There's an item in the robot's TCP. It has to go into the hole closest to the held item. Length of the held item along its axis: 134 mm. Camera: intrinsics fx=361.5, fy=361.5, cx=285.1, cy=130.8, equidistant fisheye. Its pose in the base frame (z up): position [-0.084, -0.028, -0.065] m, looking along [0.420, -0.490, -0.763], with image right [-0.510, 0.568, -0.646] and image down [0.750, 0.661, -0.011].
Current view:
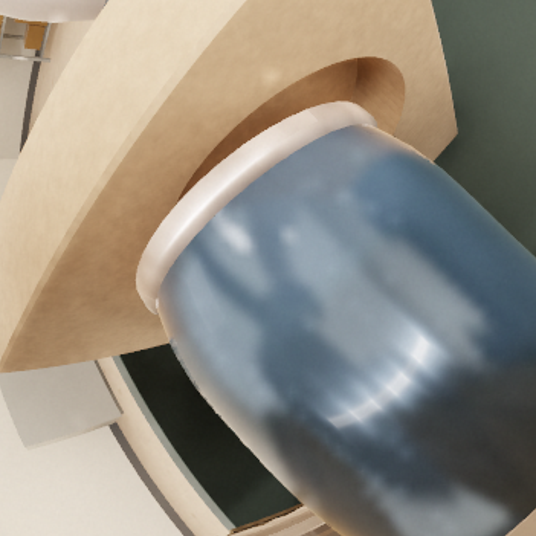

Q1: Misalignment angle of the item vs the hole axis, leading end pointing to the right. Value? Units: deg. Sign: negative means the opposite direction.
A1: -3
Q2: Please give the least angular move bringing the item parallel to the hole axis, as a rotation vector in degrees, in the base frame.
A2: [4, 0, -1]
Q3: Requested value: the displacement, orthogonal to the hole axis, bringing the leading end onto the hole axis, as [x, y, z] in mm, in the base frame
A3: [-5.6, -0.2, -8.3]
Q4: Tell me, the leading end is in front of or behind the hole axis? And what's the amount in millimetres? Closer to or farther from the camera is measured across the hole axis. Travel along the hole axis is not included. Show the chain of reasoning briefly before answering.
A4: Leading end at (264, 217), hole at (302, 183)
Gap along the axis ≈ 2.1 mm
Pushed straight in, it lands at (258, 209)
Its miss has a component of 7.3 px toward the viewer
Scale that way ≈ 2.11 px/mm
Offset = 7.3 / 2.11 = 3.5 mm
=> In front, 3.5 mm
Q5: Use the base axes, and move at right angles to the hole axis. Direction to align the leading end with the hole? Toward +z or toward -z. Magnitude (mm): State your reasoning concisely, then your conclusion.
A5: Move to the right ≈ 9.4 mm, along [-0.81, -0.03, -0.59]
Move away from the viewer ≈ 3.5 mm, along [0.59, 0.02, -0.81]
z: 9.4 × -0.59 + 3.5 × -0.81 = -8.4 mm
=> -z, 8.4 mm
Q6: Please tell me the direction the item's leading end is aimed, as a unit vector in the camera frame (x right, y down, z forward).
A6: [-0.64, -0.62, 0.45]
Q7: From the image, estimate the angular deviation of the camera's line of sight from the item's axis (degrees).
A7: 71°
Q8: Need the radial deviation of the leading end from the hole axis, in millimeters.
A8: 10.0 mm
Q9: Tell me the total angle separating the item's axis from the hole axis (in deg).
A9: 4°
